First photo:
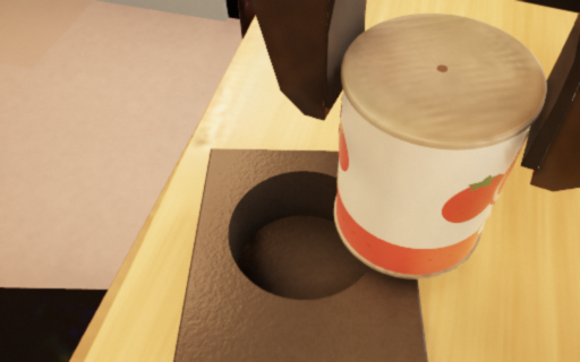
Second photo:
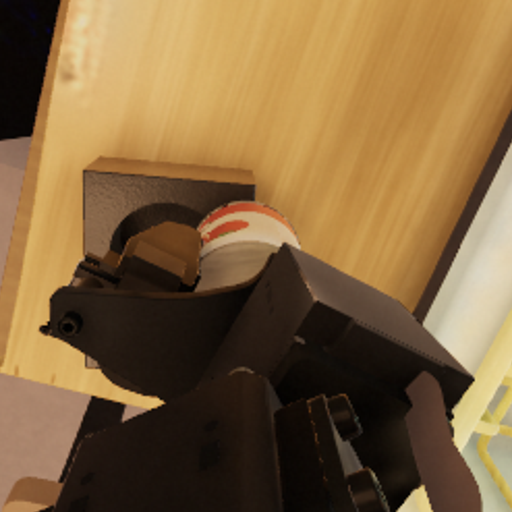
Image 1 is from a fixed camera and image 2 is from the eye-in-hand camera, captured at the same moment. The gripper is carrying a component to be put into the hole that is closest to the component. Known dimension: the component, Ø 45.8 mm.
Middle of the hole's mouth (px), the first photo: [303, 229]
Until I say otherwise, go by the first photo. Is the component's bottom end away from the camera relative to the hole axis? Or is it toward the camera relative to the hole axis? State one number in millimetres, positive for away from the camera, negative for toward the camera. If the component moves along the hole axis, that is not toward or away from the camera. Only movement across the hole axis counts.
10
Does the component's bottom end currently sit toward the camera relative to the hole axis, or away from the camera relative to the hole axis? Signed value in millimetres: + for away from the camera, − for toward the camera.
10
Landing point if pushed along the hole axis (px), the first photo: [405, 218]
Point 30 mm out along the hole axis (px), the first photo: [304, 170]
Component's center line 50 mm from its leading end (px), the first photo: [435, 97]
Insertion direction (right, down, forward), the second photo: [-0.08, -0.36, 0.93]
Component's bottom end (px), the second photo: [245, 254]
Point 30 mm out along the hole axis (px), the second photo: [159, 285]
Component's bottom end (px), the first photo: [406, 215]
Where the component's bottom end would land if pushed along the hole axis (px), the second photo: [245, 252]
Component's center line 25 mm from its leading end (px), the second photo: [247, 274]
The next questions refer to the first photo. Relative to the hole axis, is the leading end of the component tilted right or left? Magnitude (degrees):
Right, 2°
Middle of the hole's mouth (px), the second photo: [167, 258]
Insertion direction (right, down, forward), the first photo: [0.01, 0.61, 0.79]
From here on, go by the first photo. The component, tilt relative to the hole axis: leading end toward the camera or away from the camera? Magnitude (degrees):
0°
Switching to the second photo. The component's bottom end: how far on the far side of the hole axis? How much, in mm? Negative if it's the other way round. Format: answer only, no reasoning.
-5
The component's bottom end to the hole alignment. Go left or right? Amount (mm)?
Left, 32 mm
